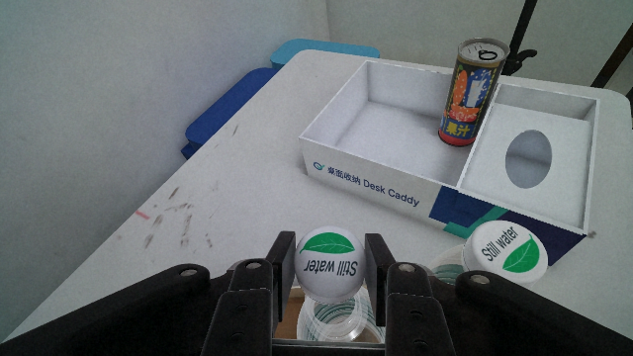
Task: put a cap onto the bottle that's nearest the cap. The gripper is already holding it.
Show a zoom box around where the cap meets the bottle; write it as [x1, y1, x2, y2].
[260, 170, 420, 330]
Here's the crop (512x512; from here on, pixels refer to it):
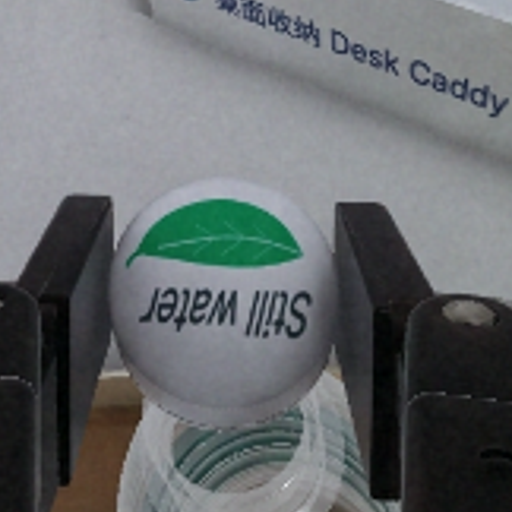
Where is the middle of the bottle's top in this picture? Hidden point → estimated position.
(228, 409)
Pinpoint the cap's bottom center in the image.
(223, 312)
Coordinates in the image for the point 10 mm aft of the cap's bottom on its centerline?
(223, 294)
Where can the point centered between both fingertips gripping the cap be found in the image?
(224, 268)
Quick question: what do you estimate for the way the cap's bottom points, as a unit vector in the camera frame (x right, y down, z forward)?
[0.05, 0.52, 0.85]
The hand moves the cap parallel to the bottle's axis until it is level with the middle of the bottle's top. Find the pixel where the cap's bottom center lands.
(226, 323)
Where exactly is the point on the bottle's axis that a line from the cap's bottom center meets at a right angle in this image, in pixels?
(225, 400)
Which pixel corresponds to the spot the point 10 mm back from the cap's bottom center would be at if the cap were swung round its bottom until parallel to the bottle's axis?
(216, 284)
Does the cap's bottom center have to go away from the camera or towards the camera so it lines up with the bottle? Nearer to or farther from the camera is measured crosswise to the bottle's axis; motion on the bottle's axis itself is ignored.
Towards
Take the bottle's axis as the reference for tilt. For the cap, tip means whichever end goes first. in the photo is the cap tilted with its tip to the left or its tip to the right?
left
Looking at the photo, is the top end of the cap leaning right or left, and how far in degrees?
Right, 3°
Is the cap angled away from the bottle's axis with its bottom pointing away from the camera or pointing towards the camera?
Away
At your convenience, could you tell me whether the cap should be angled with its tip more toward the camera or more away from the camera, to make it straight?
Toward
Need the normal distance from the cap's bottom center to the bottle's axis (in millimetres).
13
